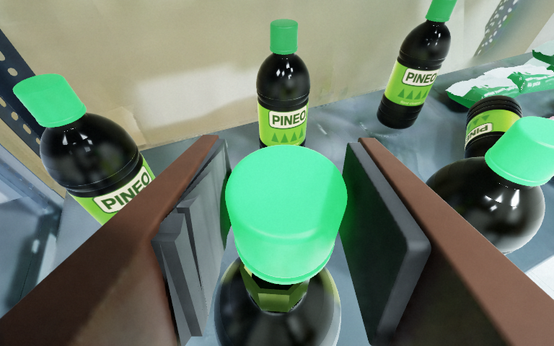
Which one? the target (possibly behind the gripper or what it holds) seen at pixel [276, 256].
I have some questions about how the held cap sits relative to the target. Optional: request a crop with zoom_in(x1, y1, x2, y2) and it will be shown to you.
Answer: zoom_in(190, 150, 360, 320)
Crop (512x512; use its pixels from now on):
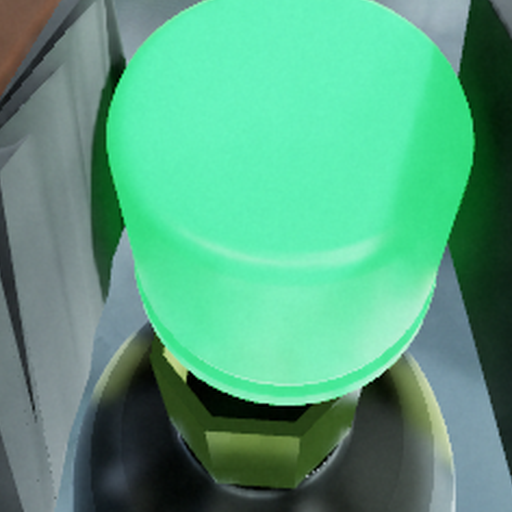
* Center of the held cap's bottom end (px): [284, 251]
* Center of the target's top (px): [260, 321]
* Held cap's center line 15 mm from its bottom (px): [287, 172]
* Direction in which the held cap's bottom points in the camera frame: [0.01, 0.65, 0.76]
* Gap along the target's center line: 10.4 mm
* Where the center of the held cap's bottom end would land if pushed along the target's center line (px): [283, 295]

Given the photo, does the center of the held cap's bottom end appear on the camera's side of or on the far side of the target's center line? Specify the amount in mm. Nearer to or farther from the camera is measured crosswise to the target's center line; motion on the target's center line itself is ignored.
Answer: 3.0 mm to the far side

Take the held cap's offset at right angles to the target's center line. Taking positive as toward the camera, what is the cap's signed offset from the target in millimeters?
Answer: -3.0 mm

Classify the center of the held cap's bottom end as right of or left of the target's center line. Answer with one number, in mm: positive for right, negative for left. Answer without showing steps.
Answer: 2.5

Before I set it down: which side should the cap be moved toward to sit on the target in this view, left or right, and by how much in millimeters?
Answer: Left, 2.5 millimeters

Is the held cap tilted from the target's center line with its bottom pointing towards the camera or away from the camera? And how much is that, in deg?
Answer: 2° away
